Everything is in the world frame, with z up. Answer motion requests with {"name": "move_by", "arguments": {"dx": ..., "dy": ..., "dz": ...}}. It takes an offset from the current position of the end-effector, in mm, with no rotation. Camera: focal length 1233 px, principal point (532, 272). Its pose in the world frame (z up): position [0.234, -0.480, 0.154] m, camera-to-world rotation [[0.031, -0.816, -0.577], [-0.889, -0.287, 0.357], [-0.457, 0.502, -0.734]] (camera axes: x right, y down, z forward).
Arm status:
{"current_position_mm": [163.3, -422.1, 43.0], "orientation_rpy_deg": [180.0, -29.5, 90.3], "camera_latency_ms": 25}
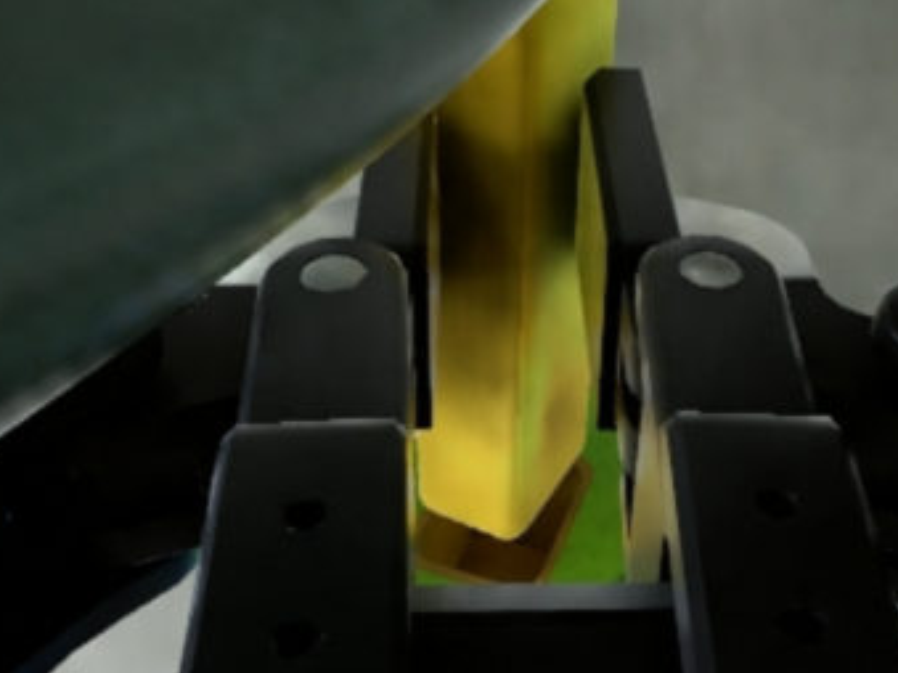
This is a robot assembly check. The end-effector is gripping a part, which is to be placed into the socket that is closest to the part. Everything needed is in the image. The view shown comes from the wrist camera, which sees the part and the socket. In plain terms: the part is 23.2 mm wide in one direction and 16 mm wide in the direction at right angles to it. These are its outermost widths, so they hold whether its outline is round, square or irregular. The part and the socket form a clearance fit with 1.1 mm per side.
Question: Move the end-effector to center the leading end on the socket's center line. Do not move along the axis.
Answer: {"name": "move_by", "arguments": {"dx": 0.0, "dy": 1.6, "dz": -2.5}}
